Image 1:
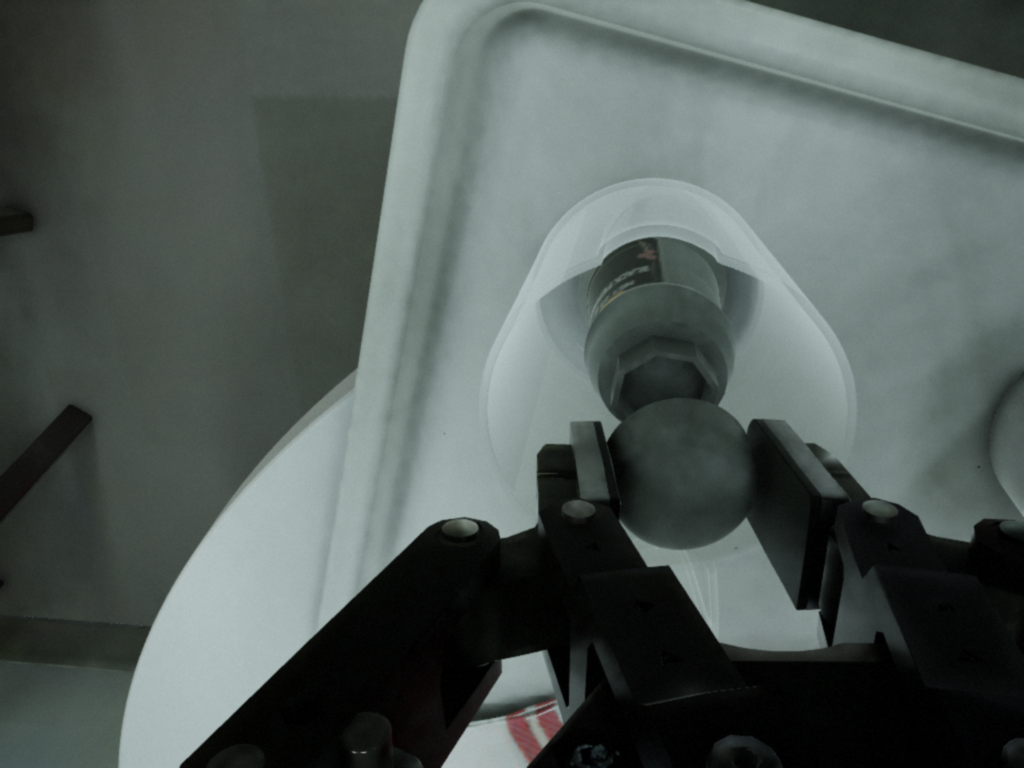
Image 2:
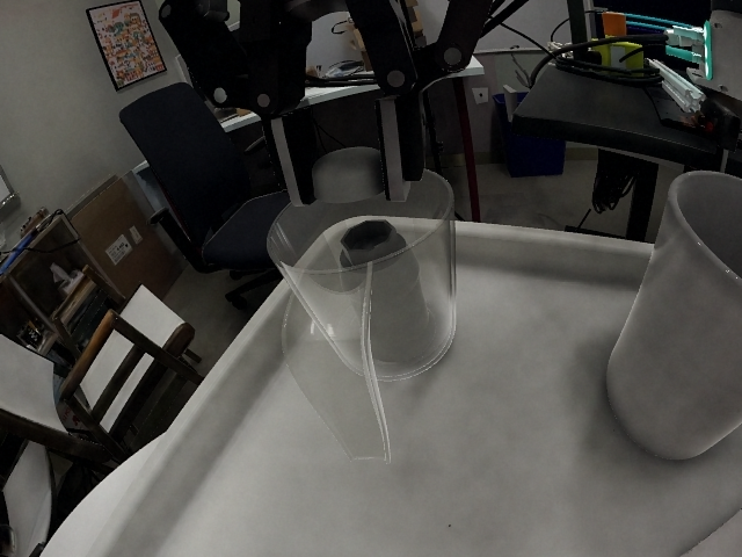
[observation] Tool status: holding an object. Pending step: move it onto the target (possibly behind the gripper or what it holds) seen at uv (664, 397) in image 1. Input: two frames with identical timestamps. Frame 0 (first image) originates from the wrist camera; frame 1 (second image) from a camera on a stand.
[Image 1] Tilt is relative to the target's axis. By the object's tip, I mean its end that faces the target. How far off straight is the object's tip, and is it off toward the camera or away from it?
3°, away from the camera
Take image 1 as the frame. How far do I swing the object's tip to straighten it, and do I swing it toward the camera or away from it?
3°, toward the camera
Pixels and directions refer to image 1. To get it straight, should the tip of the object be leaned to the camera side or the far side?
Lean it 3° to the camera side.
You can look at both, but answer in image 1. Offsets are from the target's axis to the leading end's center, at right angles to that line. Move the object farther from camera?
No
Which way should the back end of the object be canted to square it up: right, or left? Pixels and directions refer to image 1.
It should be canted left.
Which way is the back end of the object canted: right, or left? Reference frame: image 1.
It's canted right.
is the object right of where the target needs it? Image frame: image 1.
yes
